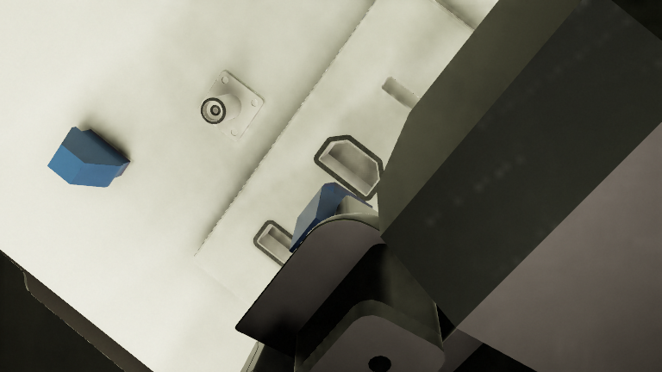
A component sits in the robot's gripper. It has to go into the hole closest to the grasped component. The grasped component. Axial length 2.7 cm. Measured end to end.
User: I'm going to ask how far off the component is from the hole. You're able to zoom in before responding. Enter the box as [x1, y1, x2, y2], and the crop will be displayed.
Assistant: [300, 70, 470, 240]
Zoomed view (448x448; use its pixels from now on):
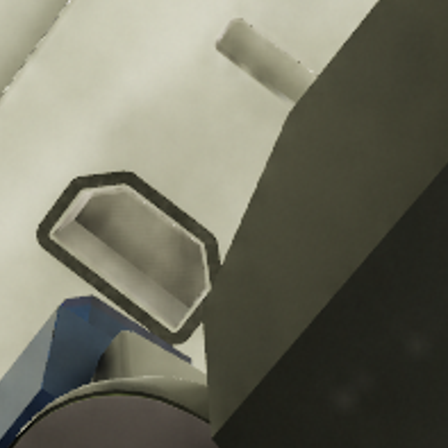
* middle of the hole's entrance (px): (137, 250)
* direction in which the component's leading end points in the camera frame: [0.10, -0.46, 0.88]

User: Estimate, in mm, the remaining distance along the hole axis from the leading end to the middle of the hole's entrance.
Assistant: Unclear when looking along the axis: roughly 25 to 49 mm. A side view would settle it.
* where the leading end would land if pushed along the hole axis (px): (168, 296)

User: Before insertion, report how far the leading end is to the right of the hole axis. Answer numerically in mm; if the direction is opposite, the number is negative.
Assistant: 4

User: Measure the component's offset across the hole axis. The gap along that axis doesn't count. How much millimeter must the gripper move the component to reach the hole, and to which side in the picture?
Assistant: 4 mm to the left

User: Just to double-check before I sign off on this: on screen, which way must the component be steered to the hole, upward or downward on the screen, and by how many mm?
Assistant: Upward, 5 mm

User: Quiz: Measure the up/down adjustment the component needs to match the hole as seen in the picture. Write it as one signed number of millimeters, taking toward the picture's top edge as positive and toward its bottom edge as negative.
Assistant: +5 mm

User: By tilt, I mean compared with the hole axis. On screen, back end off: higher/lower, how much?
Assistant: Lower, 16°

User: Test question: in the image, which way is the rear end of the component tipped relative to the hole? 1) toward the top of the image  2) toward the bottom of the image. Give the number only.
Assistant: 2
